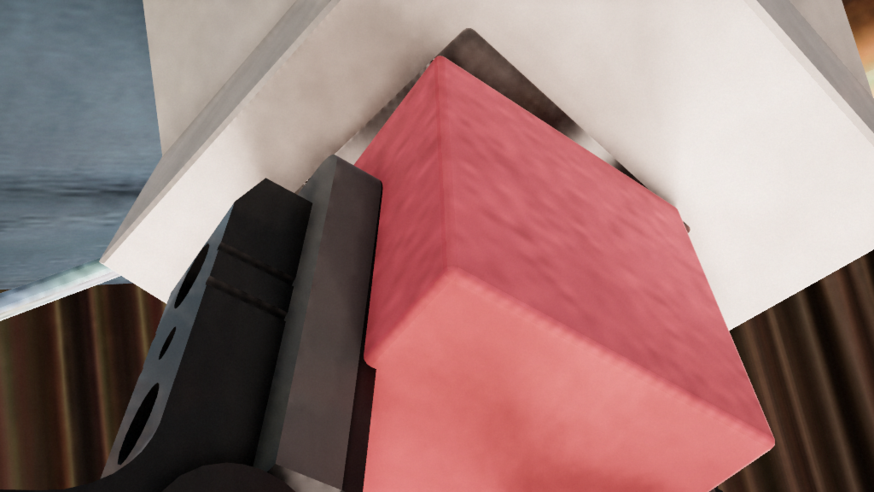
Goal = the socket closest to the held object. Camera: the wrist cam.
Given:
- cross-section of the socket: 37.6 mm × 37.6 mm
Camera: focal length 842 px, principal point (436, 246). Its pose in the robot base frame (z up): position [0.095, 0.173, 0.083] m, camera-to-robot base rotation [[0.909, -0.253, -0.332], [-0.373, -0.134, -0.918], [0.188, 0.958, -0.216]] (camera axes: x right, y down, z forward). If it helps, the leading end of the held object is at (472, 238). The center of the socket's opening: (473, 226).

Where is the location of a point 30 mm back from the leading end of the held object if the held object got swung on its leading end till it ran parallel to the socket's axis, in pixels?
(454, 440)
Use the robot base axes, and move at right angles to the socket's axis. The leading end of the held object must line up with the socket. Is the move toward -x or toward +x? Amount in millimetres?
-x, 0.1 mm
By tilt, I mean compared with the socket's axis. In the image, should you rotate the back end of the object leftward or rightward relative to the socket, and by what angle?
Leftward, 6°
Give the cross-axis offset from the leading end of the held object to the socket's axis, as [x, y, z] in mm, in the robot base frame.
[-0.1, -0.2, 0.2]
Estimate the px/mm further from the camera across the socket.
6.3
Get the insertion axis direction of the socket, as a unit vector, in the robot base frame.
[-0.01, -0.65, -0.76]
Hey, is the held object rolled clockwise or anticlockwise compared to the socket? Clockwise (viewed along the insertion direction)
Anticlockwise
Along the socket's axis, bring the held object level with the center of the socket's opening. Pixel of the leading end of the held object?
(473, 224)
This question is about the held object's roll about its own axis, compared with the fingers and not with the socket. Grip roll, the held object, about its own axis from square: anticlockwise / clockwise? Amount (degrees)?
0°
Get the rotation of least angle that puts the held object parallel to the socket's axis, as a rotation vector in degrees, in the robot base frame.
[-1, -5, 4]
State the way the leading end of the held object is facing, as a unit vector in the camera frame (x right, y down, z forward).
[-0.02, -0.62, 0.79]
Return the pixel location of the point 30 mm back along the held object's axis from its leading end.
(490, 435)
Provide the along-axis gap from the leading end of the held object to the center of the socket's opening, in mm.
2.7 mm
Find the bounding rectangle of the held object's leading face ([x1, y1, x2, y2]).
[273, 50, 679, 377]
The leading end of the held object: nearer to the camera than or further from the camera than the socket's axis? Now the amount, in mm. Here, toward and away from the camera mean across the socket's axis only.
Nearer, 0.3 mm
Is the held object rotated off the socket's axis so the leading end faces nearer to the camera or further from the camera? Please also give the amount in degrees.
Further, 2°
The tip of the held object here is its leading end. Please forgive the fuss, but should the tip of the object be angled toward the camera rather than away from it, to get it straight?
Yes
